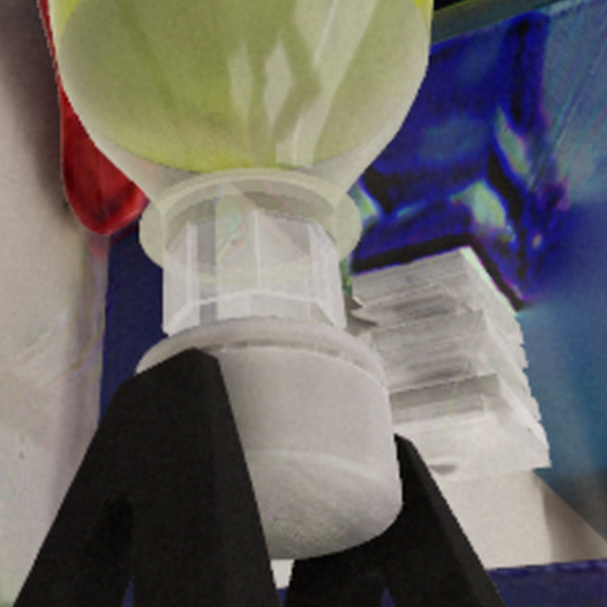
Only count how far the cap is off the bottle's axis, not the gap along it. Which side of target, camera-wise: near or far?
Near.
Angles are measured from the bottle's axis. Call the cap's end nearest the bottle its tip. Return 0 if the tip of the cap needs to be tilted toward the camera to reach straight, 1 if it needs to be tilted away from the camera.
0
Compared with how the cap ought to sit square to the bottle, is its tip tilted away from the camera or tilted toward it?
Away from the camera
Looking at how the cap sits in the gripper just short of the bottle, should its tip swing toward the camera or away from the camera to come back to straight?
Its tip should swing 9.2° toward the camera.
